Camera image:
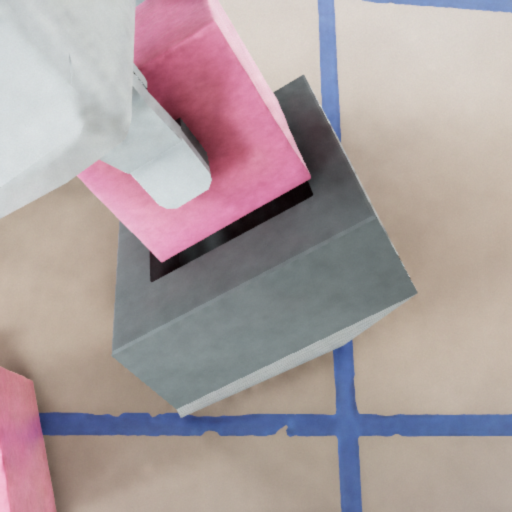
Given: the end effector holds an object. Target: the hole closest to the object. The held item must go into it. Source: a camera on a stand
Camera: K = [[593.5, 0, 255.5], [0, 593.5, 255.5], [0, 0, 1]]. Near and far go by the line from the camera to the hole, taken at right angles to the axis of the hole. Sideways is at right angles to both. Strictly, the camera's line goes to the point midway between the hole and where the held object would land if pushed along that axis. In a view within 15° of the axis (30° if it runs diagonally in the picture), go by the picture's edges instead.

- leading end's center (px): (224,176)
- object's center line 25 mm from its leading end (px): (185,125)
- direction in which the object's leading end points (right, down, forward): [0.50, 0.61, 0.61]
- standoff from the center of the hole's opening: 1.7 mm
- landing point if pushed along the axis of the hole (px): (227,179)
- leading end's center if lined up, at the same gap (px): (217,185)
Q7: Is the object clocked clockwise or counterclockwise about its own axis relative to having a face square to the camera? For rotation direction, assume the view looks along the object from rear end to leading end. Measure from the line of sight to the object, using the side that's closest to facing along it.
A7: clockwise
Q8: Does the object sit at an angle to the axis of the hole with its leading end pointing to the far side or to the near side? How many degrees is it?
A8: 0 deg
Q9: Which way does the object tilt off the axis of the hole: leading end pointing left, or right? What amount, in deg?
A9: 1 deg right
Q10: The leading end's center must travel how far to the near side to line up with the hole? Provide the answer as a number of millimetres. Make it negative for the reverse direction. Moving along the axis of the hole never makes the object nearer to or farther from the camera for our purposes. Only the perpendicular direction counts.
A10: 2.2
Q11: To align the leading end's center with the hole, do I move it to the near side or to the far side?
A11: near side
